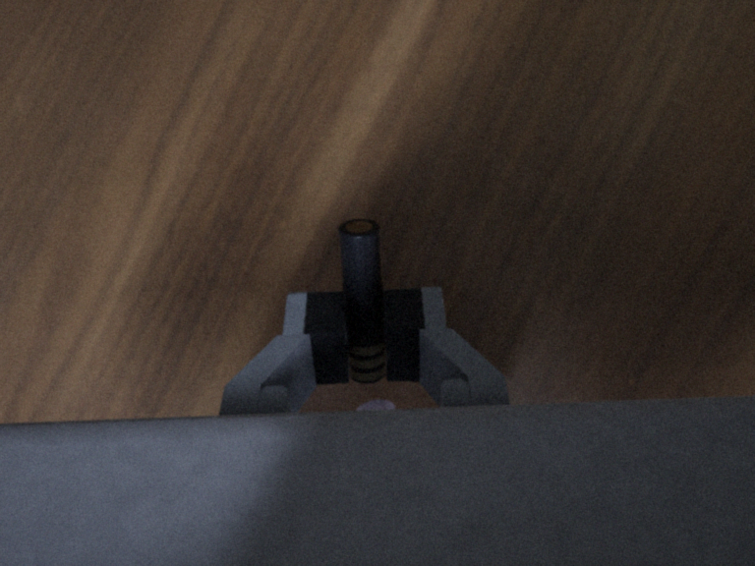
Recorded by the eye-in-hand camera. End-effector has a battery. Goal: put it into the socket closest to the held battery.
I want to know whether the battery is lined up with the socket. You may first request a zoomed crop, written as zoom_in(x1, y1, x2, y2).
zoom_in(270, 260, 470, 460)
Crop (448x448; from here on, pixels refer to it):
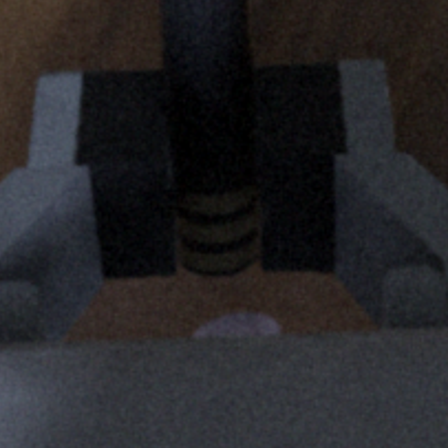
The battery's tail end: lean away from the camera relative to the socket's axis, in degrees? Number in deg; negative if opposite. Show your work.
If it were straight, the battery would be seen about 61° from end-on
It's seen about 53° from end-on
Its tail end leans 61 - 53 = 8° nearer to the camera, so its leading end points further from the camera
So: -8
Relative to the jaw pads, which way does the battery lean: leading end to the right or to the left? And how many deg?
0 degrees
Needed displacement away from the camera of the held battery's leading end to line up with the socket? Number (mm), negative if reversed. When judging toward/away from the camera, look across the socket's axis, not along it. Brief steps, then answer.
Leading end at (218, 259), socket at (234, 337)
Gap along the axis ≈ 8.6 mm
Pushed straight in, it lands at (231, 320)
Its miss has a component of 17.1 px further from the camera
Scale that way ≈ 4.33 px/mm
Offset = 17.1 / 4.33 = 3.9 mm
So: -3.9
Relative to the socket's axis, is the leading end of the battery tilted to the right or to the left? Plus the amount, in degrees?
7 degrees left
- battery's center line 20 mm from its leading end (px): (210, 118)
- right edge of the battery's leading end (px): (260, 254)
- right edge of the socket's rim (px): (279, 327)
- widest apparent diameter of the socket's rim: 92 px
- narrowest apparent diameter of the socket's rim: 48 px
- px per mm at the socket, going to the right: 8.4
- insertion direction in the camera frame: [0.18, 0.91, 0.37]
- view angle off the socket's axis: 59 degrees
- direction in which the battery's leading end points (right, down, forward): [0.04, 0.87, 0.50]
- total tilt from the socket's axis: 11 degrees
